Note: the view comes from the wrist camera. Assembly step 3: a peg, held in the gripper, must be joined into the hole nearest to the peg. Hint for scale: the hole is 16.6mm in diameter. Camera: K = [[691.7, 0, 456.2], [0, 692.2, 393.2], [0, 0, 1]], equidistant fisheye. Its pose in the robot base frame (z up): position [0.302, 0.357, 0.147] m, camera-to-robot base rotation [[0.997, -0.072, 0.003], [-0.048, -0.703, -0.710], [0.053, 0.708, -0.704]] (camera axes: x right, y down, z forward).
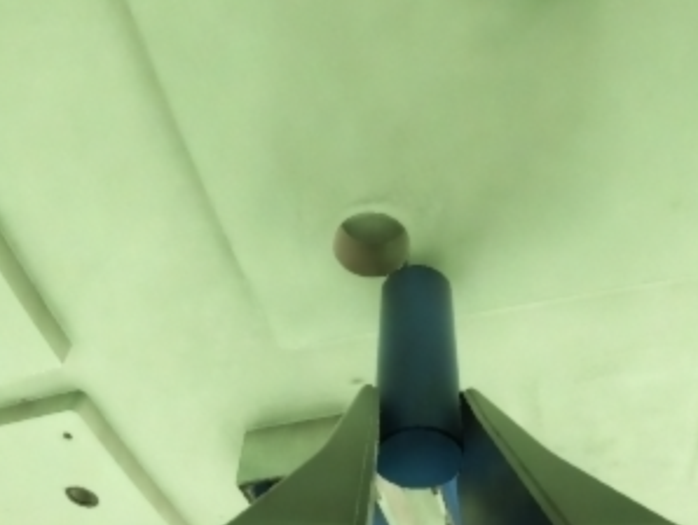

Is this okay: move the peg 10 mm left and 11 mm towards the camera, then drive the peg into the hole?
No. Tilt the peg's back end 3 deg away from the camera, pivoting on its leading end. Then make that move, and slide it straight in.
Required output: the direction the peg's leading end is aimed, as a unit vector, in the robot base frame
[0.00, -0.05, -1.00]
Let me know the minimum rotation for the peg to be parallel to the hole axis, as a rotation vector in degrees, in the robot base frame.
[3, 0, 0]
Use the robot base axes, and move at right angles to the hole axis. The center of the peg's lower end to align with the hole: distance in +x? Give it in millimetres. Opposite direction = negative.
-9
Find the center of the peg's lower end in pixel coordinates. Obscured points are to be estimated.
[416, 294]
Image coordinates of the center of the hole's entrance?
[371, 246]
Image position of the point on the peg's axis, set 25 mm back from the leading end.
[417, 365]
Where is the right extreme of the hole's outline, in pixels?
[410, 246]
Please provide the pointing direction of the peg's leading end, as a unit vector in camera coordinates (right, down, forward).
[-0.05, -0.67, 0.74]
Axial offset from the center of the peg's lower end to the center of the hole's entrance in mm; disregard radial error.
3 mm
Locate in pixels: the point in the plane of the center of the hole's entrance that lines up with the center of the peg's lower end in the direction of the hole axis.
[416, 286]
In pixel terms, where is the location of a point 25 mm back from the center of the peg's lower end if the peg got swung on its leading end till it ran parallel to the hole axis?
[417, 370]
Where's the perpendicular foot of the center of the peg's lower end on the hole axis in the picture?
[370, 252]
